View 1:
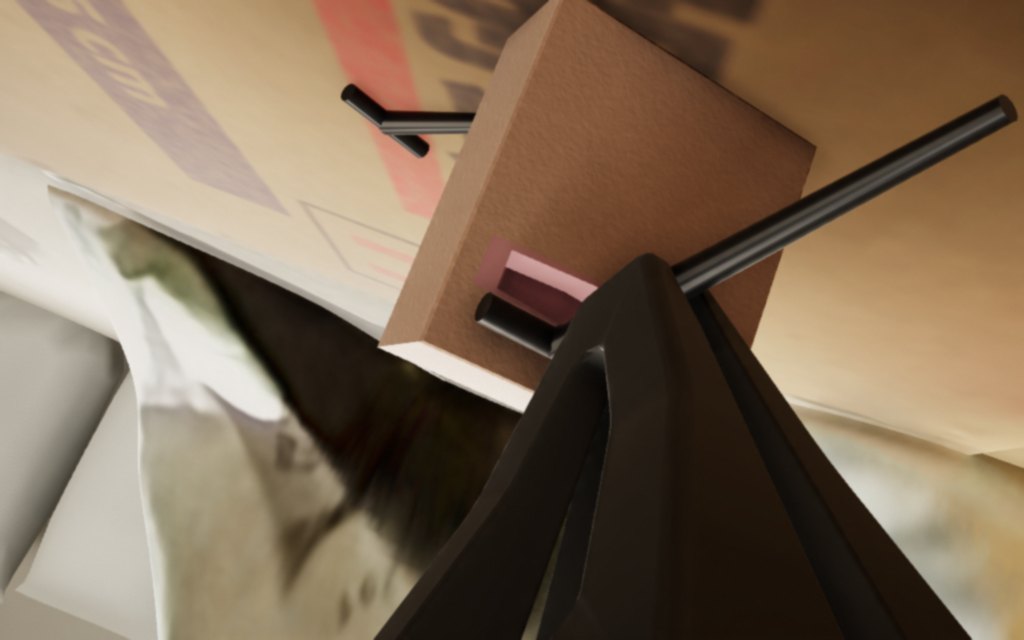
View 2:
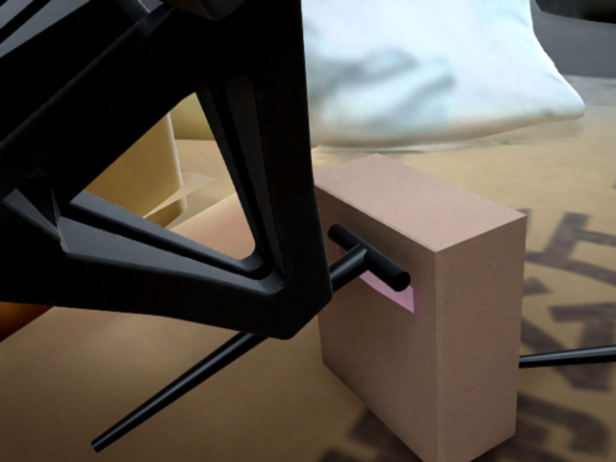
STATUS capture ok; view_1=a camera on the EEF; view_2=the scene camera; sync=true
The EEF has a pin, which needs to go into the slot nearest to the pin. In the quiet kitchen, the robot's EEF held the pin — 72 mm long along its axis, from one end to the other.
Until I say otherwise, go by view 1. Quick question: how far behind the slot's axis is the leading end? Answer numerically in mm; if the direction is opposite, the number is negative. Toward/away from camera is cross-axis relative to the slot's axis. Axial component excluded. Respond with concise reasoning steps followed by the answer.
View 1: leading end at [551, 350], slot at [585, 309]
View 2: leading end at [374, 249], slot at [373, 273]
Let g be the gap along the axis, d the offset away from view 1's camera, and s the offset downward in view 1
s ≈ 5.8 mm
In view 1 it looks -6.1 mm out along the axis: 0.47 g + 0.88 d - 0.04 s = -6.1
In view 2 it looks -2.3 mm out along the axis: 0.88 g + 0.47 d - 0.05 s = -2.3
Solving: g = 1.8 mm, d = -7.6 mm
Answer: -7.6

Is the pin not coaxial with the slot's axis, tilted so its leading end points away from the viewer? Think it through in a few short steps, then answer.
Leading end at [551, 350]
50 mm back along its center line: [810, 213]
If it were straight, that would be at [762, 336]
The difference has a component of 79.9 px away from the viewer
At about 7.57 px/mm, that's 79.9 / 7.57 = 10.6 mm
Its tail end leans asin(10.6 / 50) = 12° that way, so its leading end points toward the viewer
Answer: No
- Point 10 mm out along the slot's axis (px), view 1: [617, 304]
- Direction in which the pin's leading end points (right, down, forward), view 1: [-0.53, 0.33, 0.78]
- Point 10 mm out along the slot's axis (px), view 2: [338, 287]
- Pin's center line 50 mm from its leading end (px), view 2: [187, 381]
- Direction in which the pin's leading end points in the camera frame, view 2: [0.81, -0.55, 0.20]
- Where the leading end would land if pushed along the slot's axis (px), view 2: [380, 246]
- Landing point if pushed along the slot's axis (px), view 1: [547, 351]

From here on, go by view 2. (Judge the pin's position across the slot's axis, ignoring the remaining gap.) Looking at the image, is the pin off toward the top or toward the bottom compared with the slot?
It's off toward the top of the image.
